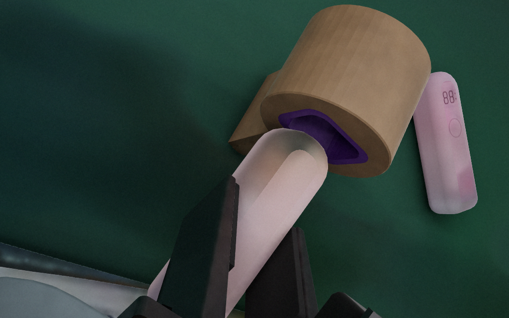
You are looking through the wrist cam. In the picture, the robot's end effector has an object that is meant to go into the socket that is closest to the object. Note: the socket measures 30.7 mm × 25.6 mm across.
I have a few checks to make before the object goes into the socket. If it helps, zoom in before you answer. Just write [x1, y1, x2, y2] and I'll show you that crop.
[230, 88, 460, 318]
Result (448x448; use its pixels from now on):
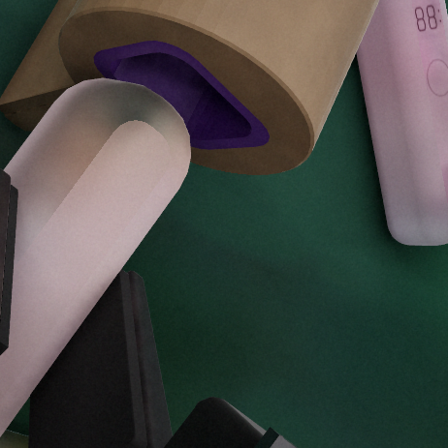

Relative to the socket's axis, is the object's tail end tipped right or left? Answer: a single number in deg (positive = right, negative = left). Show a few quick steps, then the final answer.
Leading end at (151, 96)
30 mm back along its center line: (71, 205)
If it were straight, that would be at (91, 210)
The difference has a component of 20.6 px left
At about 4.68 px/mm, that's 20.6 / 4.68 = 4.4 mm
Its tail end leans asin(4.4 / 30) = 8° that way, so its leading end points right
=> -8

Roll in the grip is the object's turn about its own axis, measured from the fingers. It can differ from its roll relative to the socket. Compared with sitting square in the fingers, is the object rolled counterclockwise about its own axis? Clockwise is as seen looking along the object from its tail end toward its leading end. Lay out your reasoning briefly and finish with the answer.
Across its leading end, its midline runs from (128, 76) to (174, 116)
Square in the fingers, that would run from (127, 76) to (174, 116)
So it's rolled about 2° clockwise
=> no

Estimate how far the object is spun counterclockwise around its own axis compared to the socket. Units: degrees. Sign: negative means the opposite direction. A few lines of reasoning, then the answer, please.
Across its leading end, its midline runs from (128, 76) to (174, 116)
Matched to the socket, that would run from (129, 76) to (172, 115)
So it's rolled about 6° counterclockwise
=> 6

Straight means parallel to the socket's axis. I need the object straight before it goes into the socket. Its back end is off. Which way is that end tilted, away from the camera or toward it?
Away from the camera.

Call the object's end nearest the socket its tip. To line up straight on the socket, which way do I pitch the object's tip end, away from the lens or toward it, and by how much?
Away from the lens, 14°
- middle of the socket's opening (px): (179, 98)
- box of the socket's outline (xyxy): [110, 52, 251, 140]
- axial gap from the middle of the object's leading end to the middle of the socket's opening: 3.0 mm
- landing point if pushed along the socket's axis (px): (157, 85)
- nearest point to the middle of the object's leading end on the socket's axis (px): (174, 109)
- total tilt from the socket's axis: 17°
